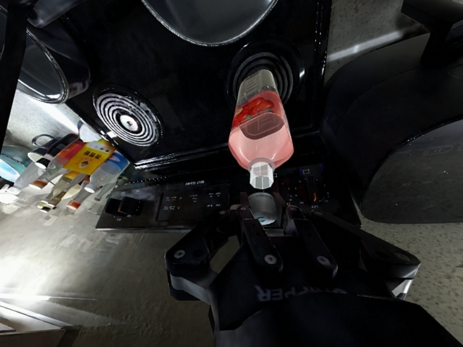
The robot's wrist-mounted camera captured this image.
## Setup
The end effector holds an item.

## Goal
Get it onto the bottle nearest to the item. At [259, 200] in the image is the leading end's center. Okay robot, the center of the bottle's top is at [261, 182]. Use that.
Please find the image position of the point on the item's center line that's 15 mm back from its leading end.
[261, 212]

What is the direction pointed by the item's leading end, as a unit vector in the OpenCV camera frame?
[0.00, -0.73, 0.69]

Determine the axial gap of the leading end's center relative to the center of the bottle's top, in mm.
14

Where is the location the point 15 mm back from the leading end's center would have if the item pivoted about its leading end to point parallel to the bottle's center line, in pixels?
[259, 212]

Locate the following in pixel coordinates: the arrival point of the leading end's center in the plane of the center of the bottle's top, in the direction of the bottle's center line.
[259, 190]

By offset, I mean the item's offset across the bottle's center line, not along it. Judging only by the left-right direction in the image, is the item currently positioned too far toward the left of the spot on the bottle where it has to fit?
Yes

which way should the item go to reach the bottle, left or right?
right

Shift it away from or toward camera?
Toward

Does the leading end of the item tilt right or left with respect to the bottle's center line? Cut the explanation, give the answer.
left

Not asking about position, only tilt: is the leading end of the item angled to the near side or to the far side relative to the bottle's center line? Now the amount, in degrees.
1° to the far side
